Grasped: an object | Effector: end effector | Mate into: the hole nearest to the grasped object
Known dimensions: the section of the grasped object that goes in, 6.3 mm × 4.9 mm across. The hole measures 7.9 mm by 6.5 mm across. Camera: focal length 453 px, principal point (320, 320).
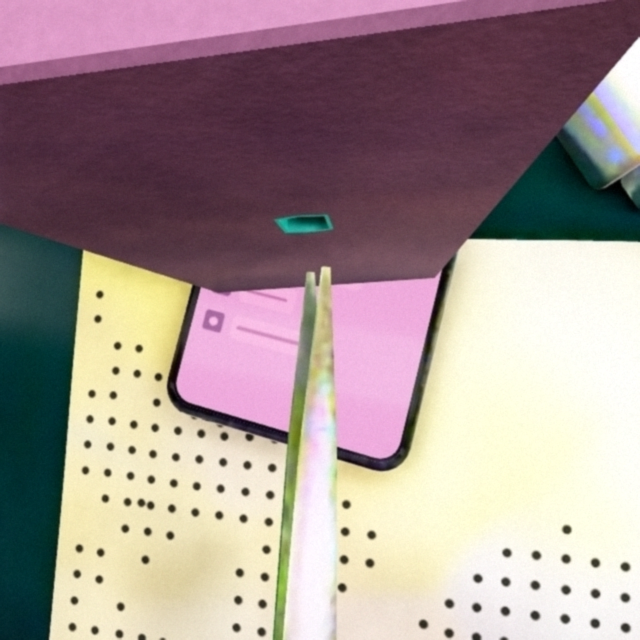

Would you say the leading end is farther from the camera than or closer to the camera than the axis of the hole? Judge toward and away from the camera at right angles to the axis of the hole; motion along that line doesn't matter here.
farther

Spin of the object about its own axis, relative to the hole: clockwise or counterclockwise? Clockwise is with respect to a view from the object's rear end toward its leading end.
clockwise

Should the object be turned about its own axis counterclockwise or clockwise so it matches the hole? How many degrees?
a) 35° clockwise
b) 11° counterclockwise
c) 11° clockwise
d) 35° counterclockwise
d

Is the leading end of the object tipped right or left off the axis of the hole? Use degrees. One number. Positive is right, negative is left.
5

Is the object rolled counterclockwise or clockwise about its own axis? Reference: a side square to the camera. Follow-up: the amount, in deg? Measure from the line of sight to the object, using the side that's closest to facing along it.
clockwise, 27°

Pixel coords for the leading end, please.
(318, 269)

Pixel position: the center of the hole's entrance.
(305, 224)

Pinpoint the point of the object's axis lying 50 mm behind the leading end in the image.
(305, 590)

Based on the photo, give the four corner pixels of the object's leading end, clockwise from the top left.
(305, 271), (323, 265), (331, 266), (313, 272)

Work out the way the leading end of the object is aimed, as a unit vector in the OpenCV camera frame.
[0.04, -1.00, 0.07]

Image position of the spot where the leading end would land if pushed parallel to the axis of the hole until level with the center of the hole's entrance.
(316, 234)

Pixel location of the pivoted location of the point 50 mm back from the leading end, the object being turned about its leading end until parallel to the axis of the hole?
(334, 589)

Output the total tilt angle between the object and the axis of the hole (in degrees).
5°
